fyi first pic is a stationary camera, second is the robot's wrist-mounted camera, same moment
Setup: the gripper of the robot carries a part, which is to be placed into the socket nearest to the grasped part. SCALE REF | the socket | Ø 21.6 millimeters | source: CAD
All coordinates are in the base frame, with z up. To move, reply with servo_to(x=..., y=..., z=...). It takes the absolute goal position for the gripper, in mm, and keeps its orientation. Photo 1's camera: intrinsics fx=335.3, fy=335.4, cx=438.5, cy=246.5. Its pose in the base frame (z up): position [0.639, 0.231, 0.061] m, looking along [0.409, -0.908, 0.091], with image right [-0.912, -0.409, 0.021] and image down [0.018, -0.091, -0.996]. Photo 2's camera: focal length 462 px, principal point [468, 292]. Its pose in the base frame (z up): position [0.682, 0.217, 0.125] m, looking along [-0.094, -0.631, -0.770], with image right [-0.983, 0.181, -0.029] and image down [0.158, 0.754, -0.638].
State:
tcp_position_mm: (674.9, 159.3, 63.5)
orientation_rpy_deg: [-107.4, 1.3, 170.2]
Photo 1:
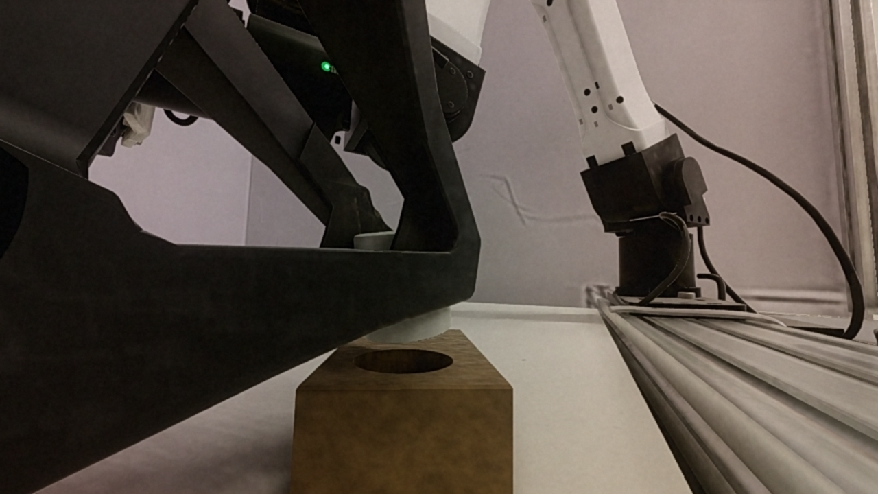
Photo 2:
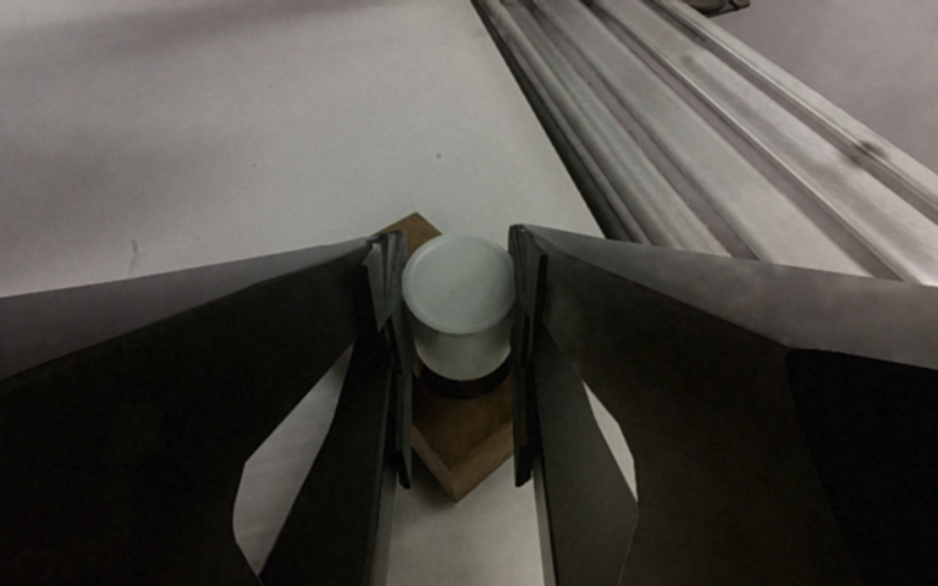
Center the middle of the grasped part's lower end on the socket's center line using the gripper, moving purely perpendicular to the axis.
servo_to(x=675.4, y=159.5, z=63.5)
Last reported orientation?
[-107.4, 1.3, 170.2]
